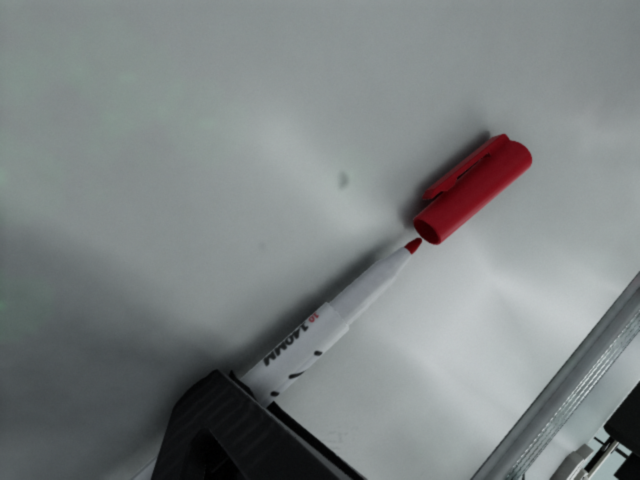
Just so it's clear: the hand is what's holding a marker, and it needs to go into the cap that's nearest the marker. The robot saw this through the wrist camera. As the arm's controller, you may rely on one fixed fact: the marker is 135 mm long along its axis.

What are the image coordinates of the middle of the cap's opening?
(426, 231)
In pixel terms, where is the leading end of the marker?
(421, 238)
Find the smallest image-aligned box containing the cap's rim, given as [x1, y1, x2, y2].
[414, 219, 438, 243]
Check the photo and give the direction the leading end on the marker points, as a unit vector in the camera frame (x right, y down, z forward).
[0.75, -0.63, 0.19]
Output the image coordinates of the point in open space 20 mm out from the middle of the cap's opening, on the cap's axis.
(377, 273)
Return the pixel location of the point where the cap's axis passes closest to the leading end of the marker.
(422, 234)
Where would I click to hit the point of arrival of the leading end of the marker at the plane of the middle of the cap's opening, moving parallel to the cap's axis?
(424, 235)
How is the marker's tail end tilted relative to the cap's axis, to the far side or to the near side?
Near side
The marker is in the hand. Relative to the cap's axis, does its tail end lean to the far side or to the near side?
Near side
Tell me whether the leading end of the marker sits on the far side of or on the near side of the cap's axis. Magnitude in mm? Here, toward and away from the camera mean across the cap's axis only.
2.8 mm to the far side
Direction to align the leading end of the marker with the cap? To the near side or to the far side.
Near side
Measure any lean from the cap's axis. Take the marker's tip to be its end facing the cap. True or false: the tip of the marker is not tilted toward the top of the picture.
False
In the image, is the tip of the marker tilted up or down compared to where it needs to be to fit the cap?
up
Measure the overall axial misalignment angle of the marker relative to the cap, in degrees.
2.5
